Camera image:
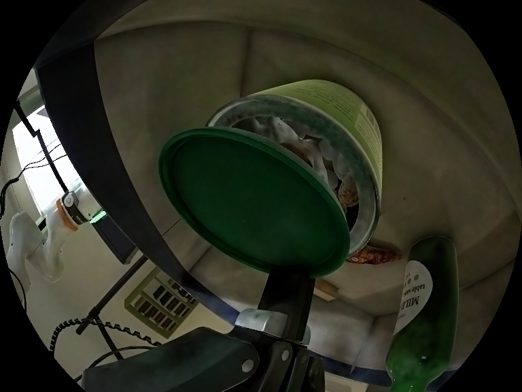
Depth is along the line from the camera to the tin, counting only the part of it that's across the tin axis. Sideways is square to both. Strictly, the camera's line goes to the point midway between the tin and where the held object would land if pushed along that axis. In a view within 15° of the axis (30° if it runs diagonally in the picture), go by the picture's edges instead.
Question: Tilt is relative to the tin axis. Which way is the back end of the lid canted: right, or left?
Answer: It's canted right.
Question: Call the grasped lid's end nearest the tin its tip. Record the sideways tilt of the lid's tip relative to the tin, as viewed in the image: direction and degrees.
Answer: Left, 8°
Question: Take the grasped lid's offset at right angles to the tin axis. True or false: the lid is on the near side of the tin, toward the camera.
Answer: False
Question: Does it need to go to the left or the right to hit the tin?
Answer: right
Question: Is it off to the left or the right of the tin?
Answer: left
